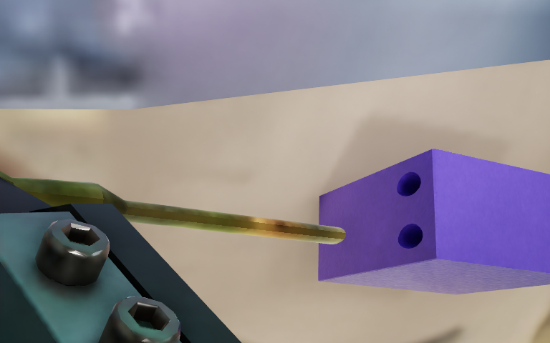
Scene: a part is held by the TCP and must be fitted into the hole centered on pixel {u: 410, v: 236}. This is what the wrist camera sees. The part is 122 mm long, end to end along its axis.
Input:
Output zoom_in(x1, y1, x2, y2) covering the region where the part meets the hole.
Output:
zoom_in(170, 3, 510, 343)
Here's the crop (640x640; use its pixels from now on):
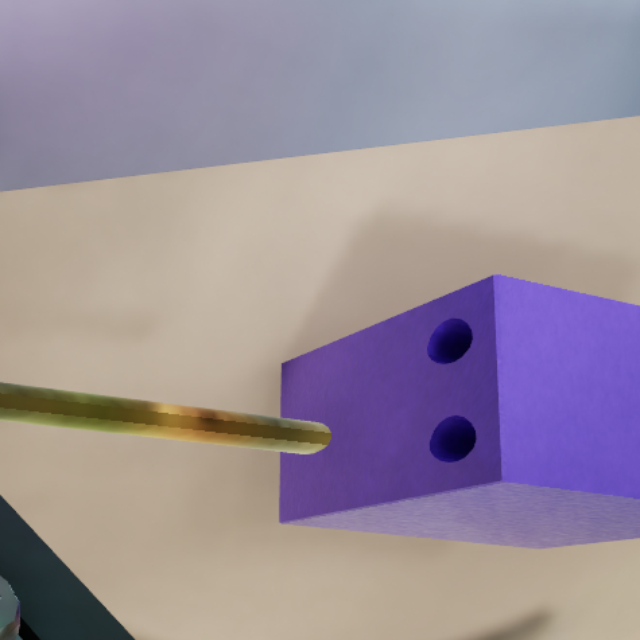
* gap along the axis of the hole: 21.3 mm
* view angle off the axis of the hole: 52 degrees

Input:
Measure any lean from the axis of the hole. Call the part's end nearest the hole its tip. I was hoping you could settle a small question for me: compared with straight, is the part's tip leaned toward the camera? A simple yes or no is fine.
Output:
No
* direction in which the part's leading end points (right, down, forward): [0.78, 0.16, 0.61]
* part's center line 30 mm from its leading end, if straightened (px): (44, 402)
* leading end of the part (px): (311, 438)
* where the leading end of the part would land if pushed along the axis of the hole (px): (470, 459)

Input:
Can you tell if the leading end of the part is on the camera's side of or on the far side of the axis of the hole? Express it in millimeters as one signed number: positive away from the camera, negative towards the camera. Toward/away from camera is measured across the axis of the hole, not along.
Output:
-3.9

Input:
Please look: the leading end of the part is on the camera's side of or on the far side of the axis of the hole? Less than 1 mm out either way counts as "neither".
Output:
camera's side
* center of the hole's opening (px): (452, 439)

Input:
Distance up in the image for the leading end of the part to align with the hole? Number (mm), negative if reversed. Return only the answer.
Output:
2.1

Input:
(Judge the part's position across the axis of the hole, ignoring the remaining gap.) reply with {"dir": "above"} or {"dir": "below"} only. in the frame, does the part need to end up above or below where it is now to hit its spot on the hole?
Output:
{"dir": "above"}
